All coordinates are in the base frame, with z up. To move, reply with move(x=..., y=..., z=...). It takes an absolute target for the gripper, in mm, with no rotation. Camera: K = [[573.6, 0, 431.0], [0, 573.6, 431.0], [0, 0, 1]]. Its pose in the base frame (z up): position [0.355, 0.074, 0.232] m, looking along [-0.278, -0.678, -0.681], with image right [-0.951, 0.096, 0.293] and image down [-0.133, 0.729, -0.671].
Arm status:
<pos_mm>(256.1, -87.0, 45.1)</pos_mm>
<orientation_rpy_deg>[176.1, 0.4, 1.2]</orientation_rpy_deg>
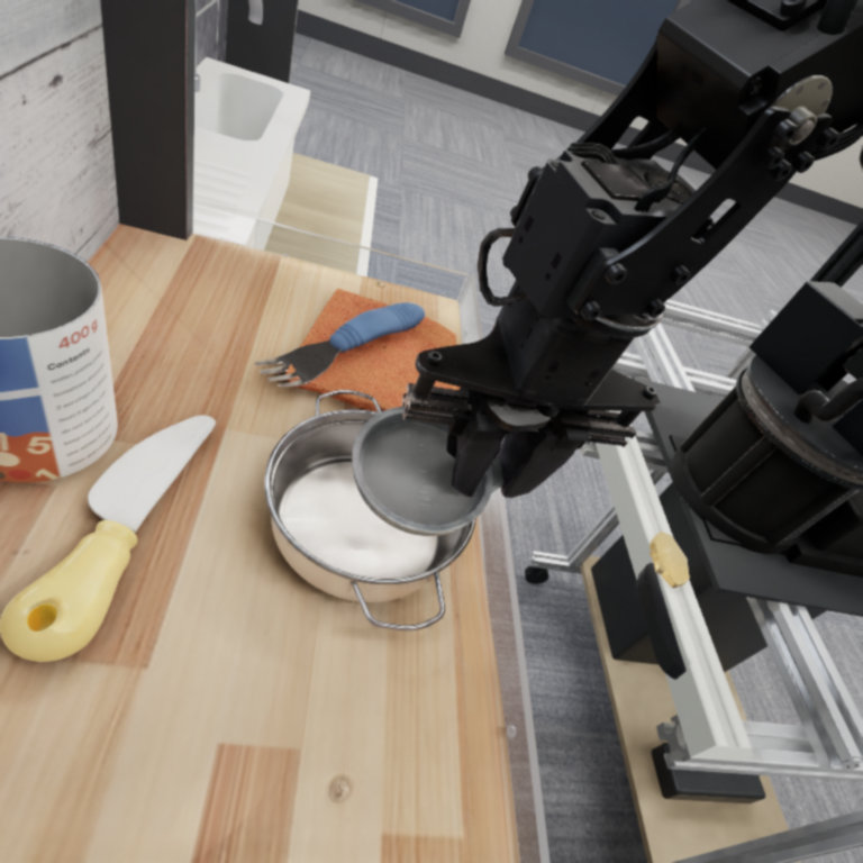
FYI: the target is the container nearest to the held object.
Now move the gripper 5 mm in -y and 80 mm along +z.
move(x=256.1, y=-92.0, z=125.1)
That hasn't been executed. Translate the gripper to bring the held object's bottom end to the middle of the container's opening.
move(x=273.5, y=-86.8, z=34.0)
